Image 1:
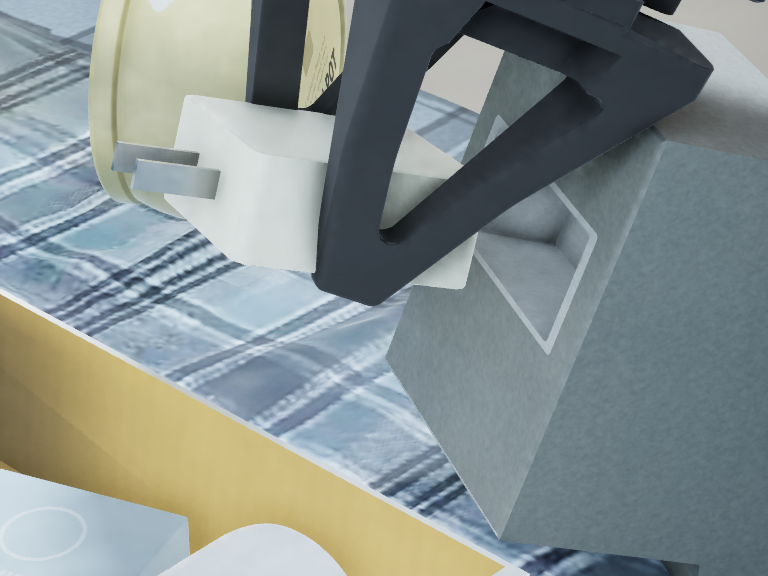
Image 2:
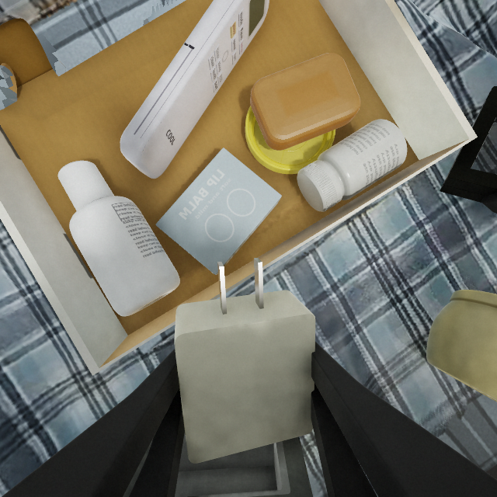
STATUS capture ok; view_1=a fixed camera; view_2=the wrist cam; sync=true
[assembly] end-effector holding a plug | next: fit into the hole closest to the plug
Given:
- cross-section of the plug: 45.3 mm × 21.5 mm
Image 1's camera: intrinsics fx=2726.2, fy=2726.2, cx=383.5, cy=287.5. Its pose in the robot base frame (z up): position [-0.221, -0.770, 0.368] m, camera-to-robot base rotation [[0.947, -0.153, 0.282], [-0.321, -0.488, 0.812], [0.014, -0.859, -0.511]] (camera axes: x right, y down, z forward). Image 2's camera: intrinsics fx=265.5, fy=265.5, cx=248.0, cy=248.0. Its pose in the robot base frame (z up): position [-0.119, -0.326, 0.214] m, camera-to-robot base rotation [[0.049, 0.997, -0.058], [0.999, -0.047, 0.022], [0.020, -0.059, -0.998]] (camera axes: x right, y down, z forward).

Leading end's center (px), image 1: [436, 205]
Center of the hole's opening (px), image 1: [522, 231]
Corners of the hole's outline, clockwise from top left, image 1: [500, 124], [590, 235], [545, 343], [459, 227]
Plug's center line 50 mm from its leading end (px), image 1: [201, 174]
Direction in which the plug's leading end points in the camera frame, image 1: [0.90, 0.10, 0.42]
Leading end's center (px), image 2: [247, 423]
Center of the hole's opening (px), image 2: [217, 459]
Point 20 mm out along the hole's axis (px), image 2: [213, 419]
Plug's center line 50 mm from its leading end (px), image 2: [241, 305]
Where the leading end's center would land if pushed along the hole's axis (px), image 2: [249, 448]
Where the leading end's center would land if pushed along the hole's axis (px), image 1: [493, 215]

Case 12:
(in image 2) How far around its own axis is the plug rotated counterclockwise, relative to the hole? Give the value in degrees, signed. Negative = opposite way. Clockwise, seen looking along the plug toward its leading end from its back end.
11.3

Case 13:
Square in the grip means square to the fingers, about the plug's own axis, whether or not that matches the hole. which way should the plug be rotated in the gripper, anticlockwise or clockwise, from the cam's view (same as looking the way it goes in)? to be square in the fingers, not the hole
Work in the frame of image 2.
clockwise

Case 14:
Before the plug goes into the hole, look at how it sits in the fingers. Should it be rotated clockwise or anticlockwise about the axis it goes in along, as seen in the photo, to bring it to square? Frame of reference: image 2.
It should be rotated clockwise.

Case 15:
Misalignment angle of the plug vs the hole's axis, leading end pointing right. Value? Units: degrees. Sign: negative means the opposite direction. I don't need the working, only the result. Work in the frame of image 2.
-0.2

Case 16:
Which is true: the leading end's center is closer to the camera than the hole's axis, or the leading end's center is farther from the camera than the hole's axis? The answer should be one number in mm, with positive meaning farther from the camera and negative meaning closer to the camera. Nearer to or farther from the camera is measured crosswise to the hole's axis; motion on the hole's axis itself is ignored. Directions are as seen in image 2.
2

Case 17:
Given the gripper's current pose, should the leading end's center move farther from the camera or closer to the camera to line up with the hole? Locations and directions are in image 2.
Closer

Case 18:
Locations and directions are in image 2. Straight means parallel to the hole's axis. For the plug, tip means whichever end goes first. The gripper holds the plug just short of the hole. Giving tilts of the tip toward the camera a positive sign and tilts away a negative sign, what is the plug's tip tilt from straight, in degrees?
+2.8°

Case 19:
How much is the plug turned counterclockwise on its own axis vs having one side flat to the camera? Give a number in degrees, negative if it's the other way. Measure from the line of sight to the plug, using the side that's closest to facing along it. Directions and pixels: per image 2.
10.6

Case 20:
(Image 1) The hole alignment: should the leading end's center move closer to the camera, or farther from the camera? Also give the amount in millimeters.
Closer, 13 mm
